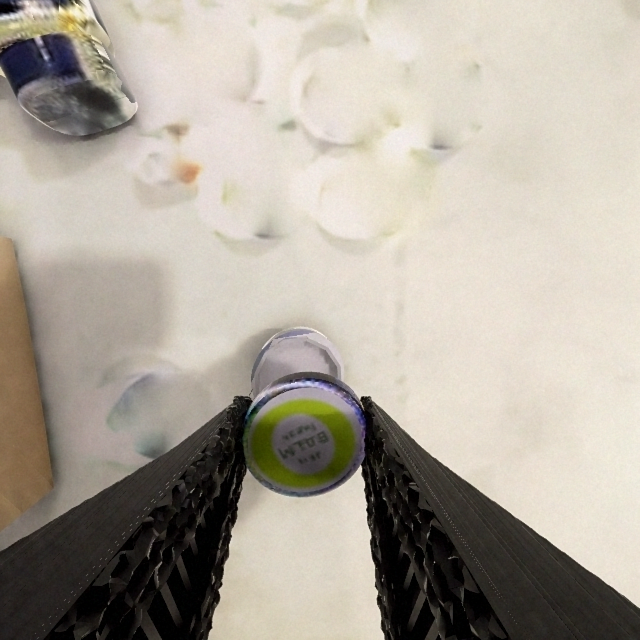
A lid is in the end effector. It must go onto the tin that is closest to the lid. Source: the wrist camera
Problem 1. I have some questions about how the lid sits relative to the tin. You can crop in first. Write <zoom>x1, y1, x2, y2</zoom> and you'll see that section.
<zoom>190, 310, 420, 540</zoom>
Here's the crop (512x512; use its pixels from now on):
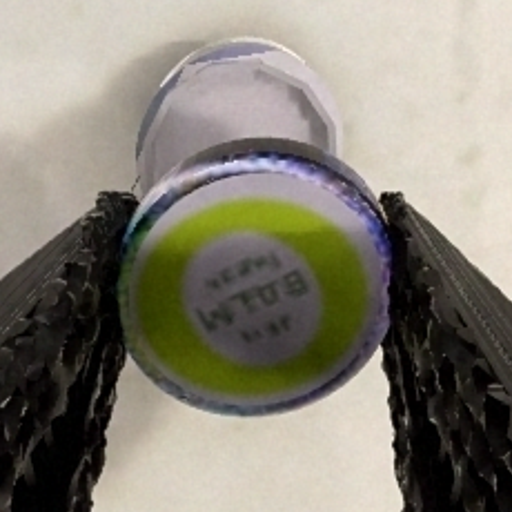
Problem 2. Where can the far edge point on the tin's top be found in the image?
(255, 252)
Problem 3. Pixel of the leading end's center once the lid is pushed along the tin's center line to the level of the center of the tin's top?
(250, 217)
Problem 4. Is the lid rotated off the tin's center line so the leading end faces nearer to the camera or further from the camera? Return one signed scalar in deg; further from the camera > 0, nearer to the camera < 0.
-5
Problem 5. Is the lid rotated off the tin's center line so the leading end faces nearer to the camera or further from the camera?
nearer
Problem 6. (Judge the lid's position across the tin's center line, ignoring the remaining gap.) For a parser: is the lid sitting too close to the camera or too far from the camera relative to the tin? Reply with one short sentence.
It is too far from the camera.
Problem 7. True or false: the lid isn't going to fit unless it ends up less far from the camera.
True
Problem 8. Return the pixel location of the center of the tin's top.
(242, 158)
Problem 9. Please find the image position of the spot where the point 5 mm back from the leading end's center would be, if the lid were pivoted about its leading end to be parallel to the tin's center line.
(258, 283)
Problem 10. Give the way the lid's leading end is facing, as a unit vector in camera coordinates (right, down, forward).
[-0.02, -0.17, 0.99]
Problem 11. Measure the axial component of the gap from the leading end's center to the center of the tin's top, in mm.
19 mm
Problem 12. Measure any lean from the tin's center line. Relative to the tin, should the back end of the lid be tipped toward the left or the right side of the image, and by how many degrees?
Toward the right side, 6 degrees
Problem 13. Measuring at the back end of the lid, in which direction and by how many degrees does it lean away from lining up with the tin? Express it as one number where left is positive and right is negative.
+6°
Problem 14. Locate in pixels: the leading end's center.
(256, 266)
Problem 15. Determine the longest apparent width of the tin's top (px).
198 px
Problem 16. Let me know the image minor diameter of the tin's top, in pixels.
188 px
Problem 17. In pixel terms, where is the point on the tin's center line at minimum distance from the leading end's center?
(247, 195)
